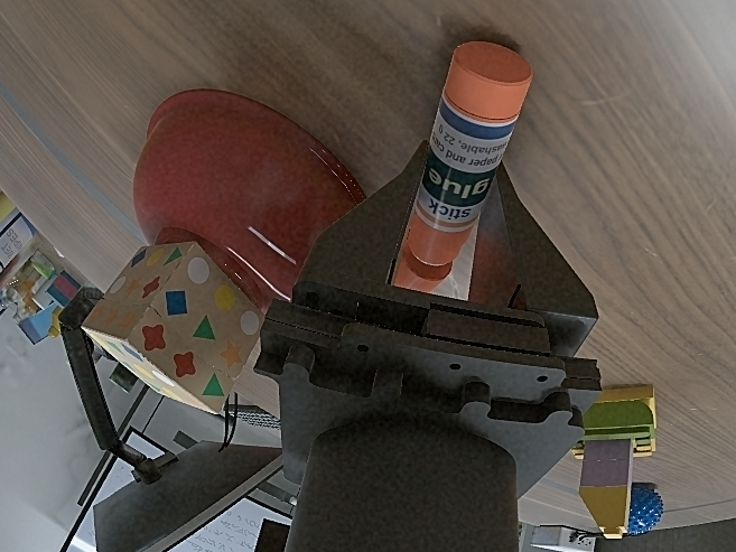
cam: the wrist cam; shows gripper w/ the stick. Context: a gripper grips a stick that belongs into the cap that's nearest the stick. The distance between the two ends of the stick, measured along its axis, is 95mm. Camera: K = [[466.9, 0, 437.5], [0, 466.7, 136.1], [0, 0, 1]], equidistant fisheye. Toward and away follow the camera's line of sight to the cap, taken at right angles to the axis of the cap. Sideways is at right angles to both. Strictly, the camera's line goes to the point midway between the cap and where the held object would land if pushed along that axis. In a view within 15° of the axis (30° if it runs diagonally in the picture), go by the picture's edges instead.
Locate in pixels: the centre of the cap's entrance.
(427, 255)

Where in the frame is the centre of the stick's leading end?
(432, 247)

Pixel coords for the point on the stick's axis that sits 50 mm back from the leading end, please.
(460, 165)

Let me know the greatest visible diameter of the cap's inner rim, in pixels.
52 px

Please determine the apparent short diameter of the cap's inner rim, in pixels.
39 px

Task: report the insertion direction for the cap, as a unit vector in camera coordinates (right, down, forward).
[-0.45, 0.65, 0.61]

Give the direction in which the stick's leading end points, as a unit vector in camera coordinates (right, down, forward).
[-0.21, 0.76, 0.62]

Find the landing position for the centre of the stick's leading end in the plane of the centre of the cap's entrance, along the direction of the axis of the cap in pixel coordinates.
(423, 257)

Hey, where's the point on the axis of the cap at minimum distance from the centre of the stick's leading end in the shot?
(436, 246)

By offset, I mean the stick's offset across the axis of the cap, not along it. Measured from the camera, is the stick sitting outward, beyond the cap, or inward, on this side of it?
Inward

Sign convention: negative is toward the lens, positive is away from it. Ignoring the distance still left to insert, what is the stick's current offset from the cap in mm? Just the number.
-2.1

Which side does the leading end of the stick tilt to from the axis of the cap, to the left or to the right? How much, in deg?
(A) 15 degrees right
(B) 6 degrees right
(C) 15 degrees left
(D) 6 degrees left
A

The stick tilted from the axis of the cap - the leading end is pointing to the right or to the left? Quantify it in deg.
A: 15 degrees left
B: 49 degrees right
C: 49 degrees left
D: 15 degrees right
D

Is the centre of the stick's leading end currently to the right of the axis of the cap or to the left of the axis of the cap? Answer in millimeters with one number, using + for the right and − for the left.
-0.9
